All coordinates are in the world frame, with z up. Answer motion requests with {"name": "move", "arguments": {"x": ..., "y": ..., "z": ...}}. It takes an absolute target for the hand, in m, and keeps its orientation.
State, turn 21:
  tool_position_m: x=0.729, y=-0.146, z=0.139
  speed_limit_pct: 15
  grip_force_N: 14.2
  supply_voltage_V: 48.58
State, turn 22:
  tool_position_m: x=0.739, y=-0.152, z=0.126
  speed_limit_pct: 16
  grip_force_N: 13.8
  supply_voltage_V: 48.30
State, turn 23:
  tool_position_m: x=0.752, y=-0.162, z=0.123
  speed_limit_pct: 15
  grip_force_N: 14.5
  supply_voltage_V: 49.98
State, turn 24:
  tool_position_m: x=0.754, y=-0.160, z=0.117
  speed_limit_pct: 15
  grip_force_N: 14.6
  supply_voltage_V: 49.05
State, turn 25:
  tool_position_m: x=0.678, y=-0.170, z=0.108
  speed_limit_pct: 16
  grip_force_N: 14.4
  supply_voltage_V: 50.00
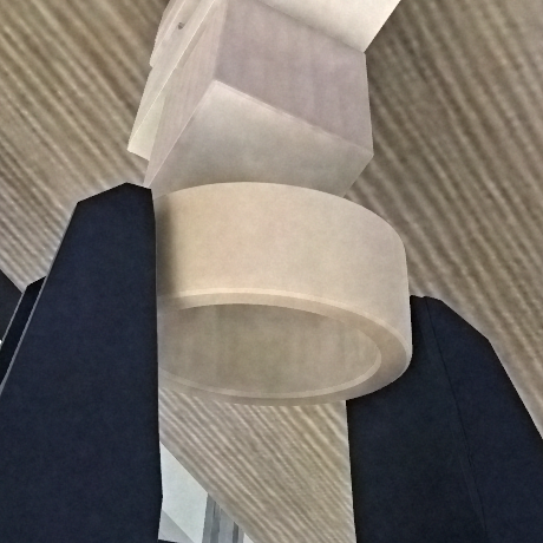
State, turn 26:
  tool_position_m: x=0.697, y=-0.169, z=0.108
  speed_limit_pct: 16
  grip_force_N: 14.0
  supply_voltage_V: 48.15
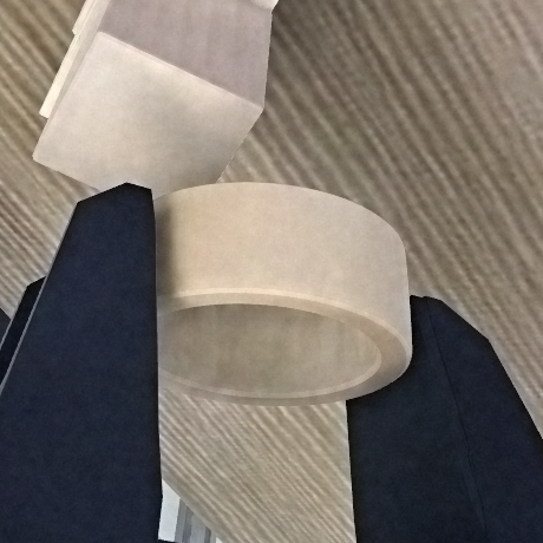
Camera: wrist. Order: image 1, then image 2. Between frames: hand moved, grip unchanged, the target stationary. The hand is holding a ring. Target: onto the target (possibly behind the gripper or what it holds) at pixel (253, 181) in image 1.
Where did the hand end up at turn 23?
x=0.752, y=-0.162, z=0.123

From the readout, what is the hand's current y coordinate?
-0.169 m
